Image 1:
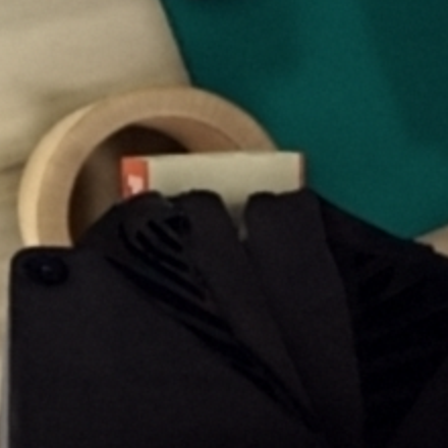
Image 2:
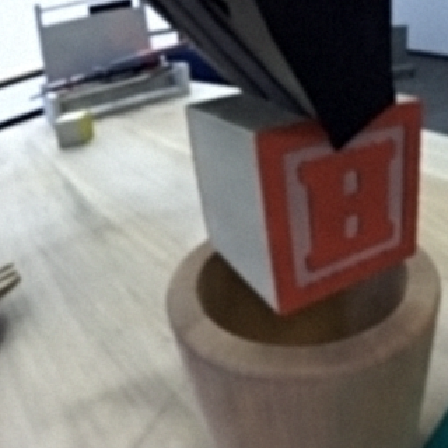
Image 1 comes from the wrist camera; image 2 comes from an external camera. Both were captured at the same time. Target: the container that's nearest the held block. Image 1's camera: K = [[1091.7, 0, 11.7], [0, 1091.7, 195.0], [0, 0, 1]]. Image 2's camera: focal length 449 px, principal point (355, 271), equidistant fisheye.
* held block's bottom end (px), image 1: (194, 221)
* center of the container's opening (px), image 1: (167, 216)
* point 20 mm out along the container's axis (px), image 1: (188, 221)
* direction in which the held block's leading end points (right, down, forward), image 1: [-0.04, -0.05, 1.00]
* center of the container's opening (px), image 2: (301, 271)
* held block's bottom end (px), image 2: (306, 248)
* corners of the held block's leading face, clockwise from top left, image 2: (209, 243), (324, 201), (416, 254), (281, 317)
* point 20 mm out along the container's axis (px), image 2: (296, 182)
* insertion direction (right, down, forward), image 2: [-0.01, 0.83, 0.56]
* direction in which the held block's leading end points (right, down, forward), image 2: [0.02, 0.83, 0.56]
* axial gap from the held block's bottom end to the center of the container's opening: 0.0080 m
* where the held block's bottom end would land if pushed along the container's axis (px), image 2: (308, 282)
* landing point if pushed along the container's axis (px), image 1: (186, 219)
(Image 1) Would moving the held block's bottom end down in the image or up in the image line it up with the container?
up
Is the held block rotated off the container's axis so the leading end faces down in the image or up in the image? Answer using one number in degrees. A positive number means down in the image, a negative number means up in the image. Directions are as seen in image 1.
-1
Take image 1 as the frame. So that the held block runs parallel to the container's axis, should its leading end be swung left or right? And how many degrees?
1 degree left
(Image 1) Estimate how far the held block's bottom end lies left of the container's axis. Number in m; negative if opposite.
-0.0041
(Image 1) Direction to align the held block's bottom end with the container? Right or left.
left
